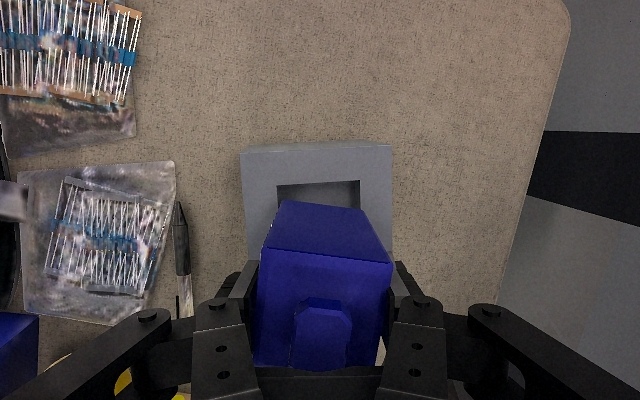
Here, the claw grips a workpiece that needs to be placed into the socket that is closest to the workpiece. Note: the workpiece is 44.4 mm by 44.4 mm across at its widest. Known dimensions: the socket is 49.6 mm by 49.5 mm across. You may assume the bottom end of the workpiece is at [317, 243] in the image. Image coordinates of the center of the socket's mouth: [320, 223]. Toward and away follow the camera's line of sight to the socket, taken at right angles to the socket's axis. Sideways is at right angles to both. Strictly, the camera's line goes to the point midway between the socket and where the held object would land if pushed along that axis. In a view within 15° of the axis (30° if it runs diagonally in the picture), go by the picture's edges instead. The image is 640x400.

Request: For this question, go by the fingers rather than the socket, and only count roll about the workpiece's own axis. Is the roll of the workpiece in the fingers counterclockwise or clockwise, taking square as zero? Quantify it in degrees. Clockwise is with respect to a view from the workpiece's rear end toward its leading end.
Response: 9° clockwise

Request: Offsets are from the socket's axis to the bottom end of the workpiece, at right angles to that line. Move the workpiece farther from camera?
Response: No

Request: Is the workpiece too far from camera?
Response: Yes

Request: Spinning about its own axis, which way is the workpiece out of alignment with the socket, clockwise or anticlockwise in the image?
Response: It's out clockwise.

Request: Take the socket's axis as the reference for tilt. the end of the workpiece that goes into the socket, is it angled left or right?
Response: right

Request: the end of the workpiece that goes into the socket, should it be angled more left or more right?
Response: left
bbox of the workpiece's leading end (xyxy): [272, 198, 364, 286]
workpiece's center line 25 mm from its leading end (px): [317, 260]
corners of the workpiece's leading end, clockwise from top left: [281, 198], [364, 209], [351, 286], [272, 276]
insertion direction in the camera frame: [-0.12, -0.20, 0.97]
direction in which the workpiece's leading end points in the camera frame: [-0.01, -0.20, 0.98]
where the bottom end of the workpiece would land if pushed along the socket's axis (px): [313, 232]
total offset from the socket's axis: 7 mm
